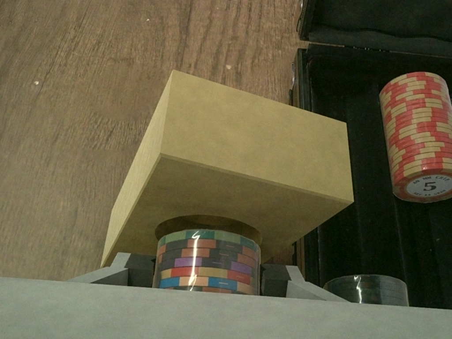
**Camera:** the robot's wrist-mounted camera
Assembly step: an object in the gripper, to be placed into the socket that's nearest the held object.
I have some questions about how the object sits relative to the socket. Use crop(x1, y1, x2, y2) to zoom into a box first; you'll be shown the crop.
crop(120, 149, 310, 339)
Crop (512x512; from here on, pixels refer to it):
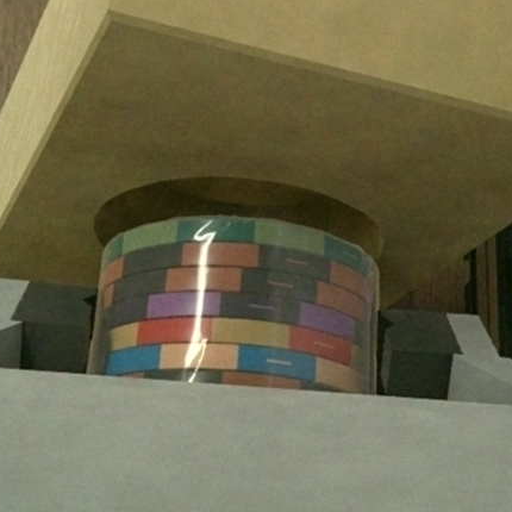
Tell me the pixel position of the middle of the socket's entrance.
(239, 239)
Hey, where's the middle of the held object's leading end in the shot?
(241, 262)
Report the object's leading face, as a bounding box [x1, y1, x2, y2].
[103, 210, 378, 305]
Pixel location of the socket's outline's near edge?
(243, 177)
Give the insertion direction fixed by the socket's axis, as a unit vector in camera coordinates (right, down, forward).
[0.06, -0.86, 0.51]
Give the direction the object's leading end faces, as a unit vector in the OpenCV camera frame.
[0.06, -0.88, 0.48]
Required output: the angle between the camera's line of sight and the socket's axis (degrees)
68°
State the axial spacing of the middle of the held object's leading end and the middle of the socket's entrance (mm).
1.6 mm
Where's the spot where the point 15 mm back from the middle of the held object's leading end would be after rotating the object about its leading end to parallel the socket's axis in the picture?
(233, 361)
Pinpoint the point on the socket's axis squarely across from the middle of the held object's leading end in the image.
(238, 250)
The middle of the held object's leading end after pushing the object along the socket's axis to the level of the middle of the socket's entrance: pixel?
(242, 252)
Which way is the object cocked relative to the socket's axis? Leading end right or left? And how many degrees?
0°
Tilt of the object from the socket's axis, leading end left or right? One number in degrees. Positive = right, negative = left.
0
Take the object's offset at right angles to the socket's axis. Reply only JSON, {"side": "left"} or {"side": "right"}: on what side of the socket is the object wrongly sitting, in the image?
{"side": "right"}
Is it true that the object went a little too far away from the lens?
Yes
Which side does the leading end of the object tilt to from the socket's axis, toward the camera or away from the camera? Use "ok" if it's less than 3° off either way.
ok
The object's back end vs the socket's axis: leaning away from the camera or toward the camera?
away
